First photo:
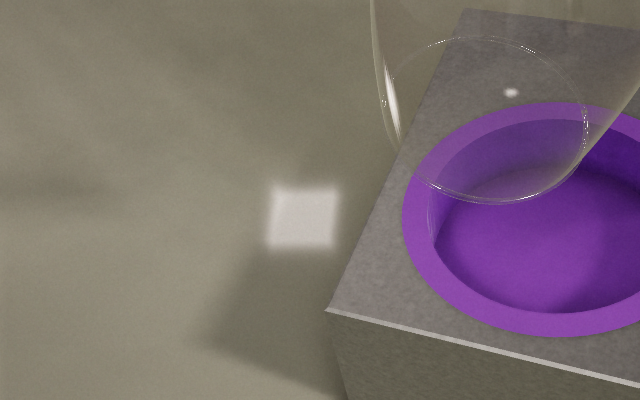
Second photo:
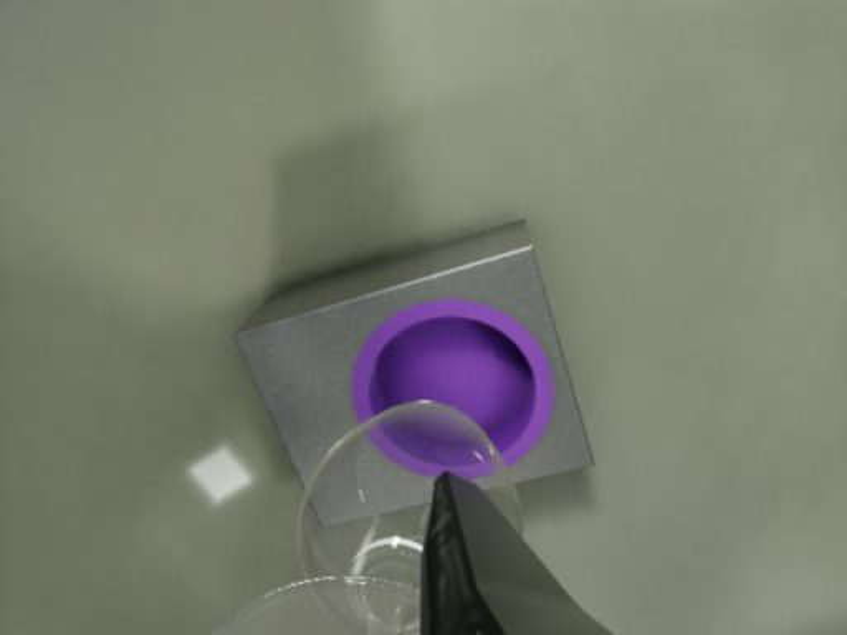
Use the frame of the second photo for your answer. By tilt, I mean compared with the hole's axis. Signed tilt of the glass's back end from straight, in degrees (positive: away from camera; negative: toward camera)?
-14°

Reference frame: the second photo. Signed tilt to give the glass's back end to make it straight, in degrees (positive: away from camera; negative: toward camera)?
+14°

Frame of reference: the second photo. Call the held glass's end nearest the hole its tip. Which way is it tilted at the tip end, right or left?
right

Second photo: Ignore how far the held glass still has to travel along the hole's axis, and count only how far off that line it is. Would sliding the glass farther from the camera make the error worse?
Yes

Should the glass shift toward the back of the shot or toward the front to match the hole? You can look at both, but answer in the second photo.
Toward the front

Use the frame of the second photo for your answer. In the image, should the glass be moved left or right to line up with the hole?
Right

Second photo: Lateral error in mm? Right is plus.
-5.7 mm

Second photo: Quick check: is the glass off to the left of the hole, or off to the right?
It's off to the left.
